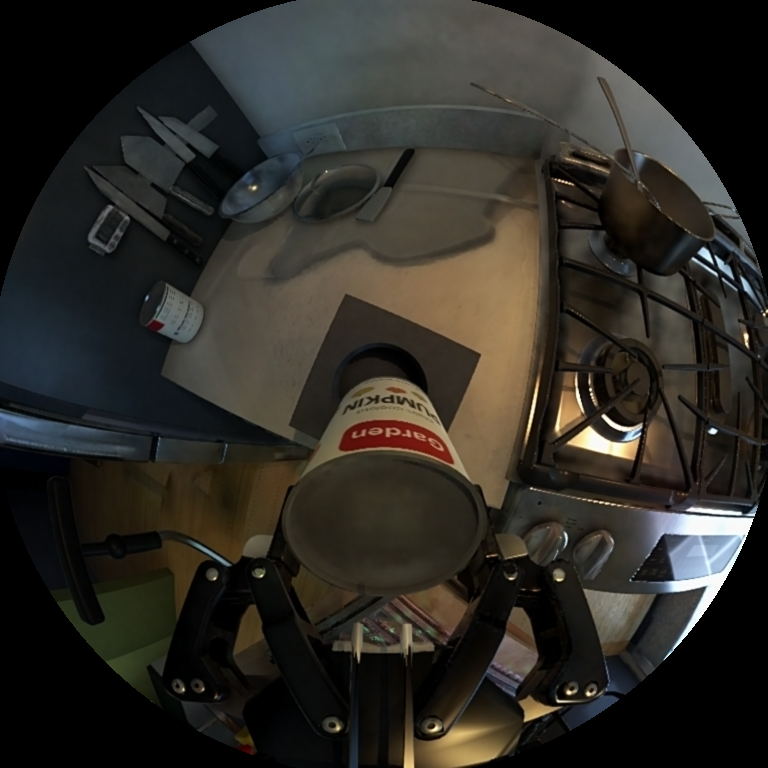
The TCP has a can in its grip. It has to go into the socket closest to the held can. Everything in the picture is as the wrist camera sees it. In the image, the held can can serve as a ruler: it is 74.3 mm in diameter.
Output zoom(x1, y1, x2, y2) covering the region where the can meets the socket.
zoom(230, 280, 540, 590)
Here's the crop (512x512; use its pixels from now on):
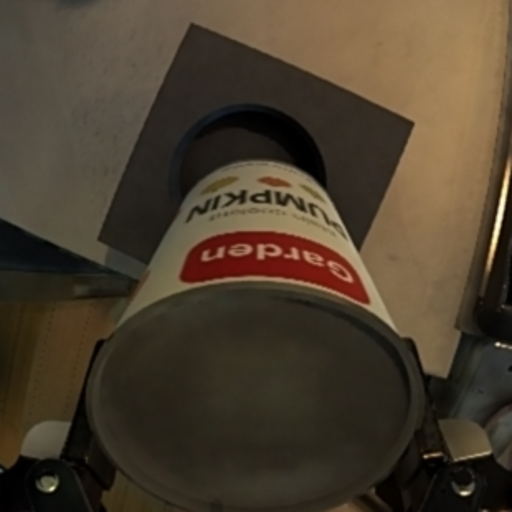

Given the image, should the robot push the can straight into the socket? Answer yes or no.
No. Swing the can's rear end 11.6° up in the image, pivoting on its leading end. Move the can 5 mm left and 24 mm up in the image. Then guide it straight in.
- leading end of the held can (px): [257, 241]
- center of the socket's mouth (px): [247, 183]
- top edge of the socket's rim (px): [247, 103]
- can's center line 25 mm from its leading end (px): [256, 265]
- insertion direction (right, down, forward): [0.00, -0.03, 1.00]
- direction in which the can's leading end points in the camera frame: [0.01, -0.23, 0.97]

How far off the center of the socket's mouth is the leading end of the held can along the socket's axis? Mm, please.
Hard to tell when looking along the axis: probably 13 to 35 mm. A look from the side would help.
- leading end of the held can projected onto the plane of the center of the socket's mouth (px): [257, 234]
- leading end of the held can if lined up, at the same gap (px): [246, 185]
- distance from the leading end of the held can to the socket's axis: 25 mm
